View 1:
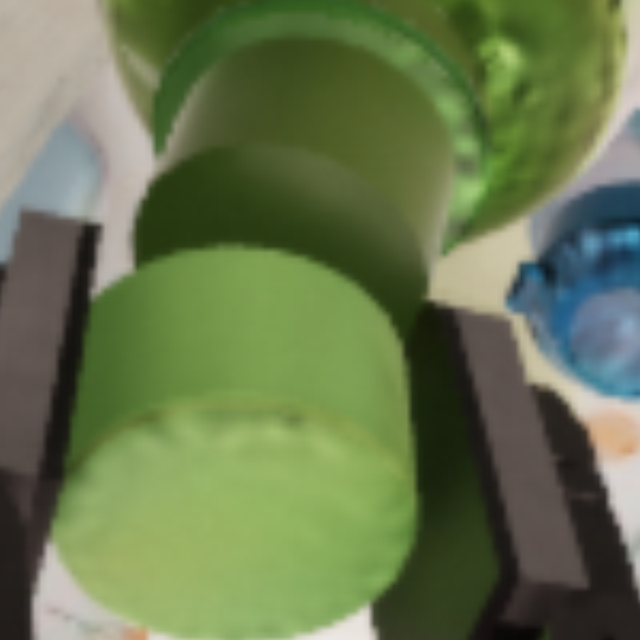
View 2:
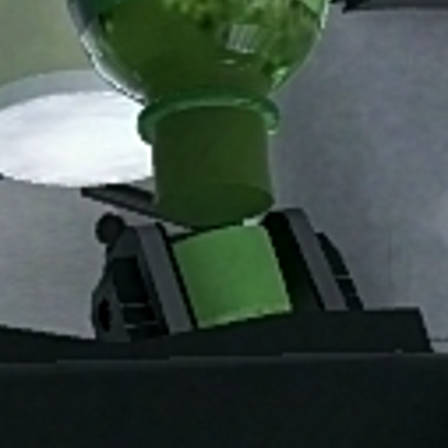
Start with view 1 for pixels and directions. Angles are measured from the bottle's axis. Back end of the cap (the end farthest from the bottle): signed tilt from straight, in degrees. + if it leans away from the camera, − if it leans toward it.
-4°
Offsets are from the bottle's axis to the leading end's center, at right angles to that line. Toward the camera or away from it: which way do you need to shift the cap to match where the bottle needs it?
Toward
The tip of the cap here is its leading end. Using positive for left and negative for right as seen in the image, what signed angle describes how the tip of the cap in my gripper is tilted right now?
13°
